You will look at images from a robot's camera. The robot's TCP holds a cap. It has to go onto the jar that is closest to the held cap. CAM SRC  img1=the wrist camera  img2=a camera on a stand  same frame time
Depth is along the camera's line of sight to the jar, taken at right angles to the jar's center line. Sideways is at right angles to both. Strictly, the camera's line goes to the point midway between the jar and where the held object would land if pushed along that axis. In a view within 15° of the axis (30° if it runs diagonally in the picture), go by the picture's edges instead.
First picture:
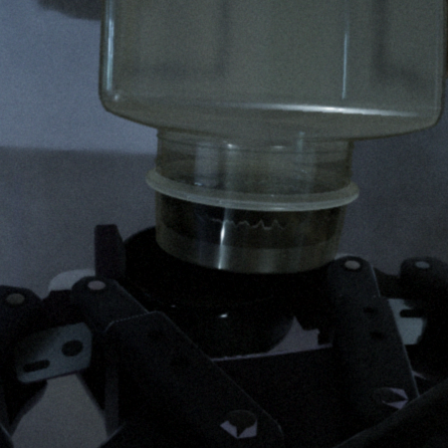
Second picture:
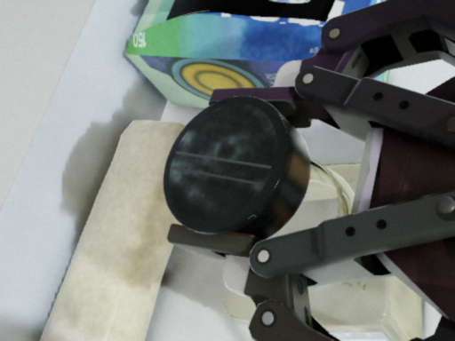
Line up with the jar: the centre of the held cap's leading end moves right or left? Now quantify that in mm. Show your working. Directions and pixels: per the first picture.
Leading end at (208, 256), jar at (246, 241)
Gap along the axis ≈ 8.6 mm
Pushed straight on, it lands at (211, 228)
Its miss has a component of 36.9 px left
Scale that way ≈ 3.61 px/mm
Offset = 36.9 / 3.61 = 10.2 mm
Final answer: right, 10.2 mm
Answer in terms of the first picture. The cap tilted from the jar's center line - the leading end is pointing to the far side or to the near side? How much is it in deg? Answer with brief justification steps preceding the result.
Leading end at (208, 256)
10 mm back along its center line: (206, 286)
If it were straight, that would be at (205, 288)
The difference has a component of 1.9 px to the far side
At about 1.28 px/mm, that's 1.9 / 1.28 = 1.5 mm
Its tail end leans asin(1.5 / 10) = 9° that way, so its leading end points to the near side
Final answer: near side, 9°
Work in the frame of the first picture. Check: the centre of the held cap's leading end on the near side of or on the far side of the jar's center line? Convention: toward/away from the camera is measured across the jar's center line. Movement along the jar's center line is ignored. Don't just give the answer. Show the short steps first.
The first picture: leading end at (208, 256), jar at (246, 241)
The second picture: leading end at (247, 180), jar at (279, 208)
Let g be the gap along the axis, d the offset away from the first picture's camera, and s the offset to the right in the first picture
s ≈ -10.2 mm
In the first picture it looks 5.3 mm out along the axis: 0.96 g - 0.29 d - 0.01 s = 5.3
In the second picture it looks -2.2 mm across the axis (right is positive): -0.8 d - 0.6 s = -2.2
Solving: g = 8.6 mm, d = 10.4 mm
Final answer: far side
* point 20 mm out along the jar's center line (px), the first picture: (238, 310)
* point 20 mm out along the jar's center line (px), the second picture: (261, 188)
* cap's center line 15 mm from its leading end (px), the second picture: (226, 164)
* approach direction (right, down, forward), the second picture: [0.40, 0.43, 0.81]
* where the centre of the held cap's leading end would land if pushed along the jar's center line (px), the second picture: (255, 188)
